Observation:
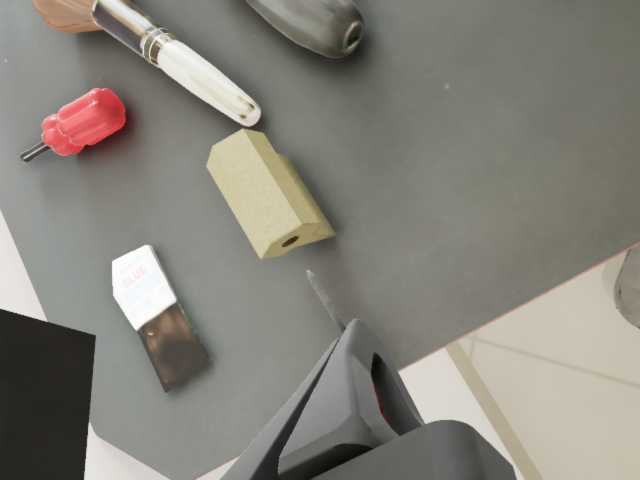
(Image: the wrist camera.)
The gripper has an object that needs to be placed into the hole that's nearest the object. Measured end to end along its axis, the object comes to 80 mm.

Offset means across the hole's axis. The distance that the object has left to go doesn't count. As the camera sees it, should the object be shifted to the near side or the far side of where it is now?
the far side
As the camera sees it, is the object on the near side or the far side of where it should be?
the near side
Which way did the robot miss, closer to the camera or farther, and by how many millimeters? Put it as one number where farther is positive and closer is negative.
-8.9 mm
